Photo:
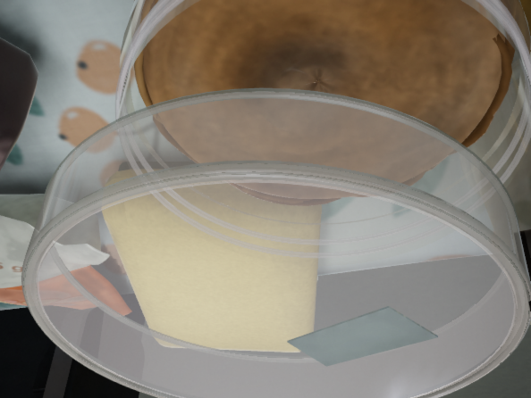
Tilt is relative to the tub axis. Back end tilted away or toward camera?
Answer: away
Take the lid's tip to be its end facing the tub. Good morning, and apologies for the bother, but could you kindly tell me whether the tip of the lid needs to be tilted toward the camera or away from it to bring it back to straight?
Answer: Away
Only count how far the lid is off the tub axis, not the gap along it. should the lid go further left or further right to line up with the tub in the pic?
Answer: further right
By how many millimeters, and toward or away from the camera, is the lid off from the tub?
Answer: 7 mm away from the camera.
